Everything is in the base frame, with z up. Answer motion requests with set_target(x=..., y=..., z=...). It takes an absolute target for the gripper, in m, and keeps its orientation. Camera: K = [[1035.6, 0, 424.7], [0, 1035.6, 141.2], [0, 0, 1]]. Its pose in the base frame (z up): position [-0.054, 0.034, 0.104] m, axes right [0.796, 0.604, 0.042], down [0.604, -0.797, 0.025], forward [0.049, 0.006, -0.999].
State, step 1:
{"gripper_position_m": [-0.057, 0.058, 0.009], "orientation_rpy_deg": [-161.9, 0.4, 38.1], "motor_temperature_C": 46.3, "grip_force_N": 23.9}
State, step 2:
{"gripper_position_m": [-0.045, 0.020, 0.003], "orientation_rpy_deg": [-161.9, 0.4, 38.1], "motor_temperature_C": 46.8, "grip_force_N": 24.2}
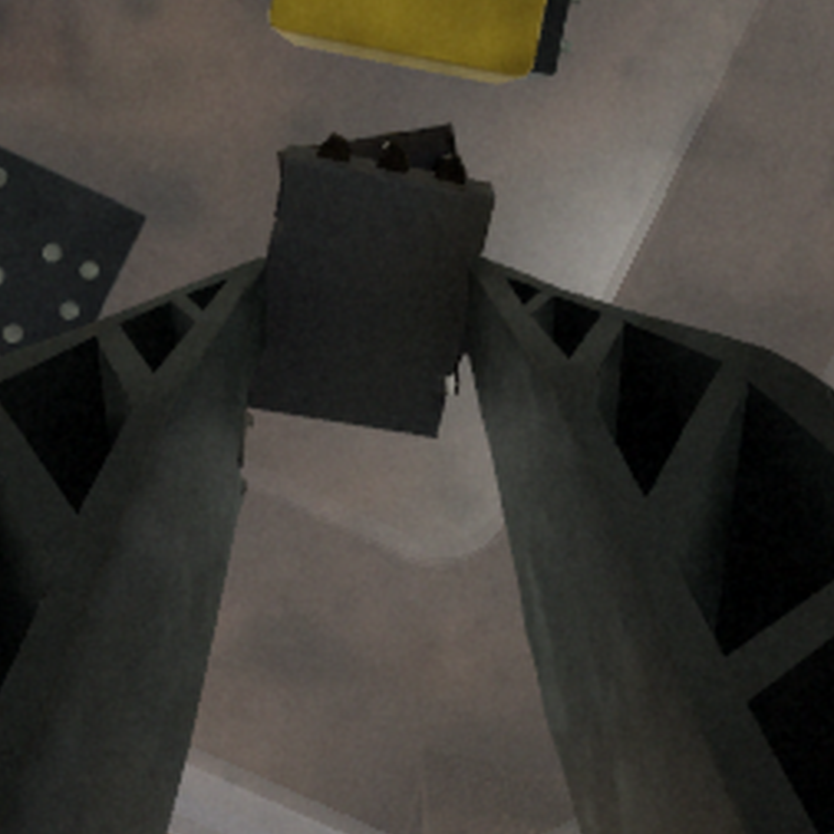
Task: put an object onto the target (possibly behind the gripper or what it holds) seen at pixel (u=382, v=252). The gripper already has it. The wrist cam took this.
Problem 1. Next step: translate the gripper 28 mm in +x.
set_target(x=-0.017, y=0.020, z=0.003)
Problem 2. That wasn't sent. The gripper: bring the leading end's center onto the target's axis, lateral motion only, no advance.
set_target(x=-0.044, y=0.022, z=0.003)
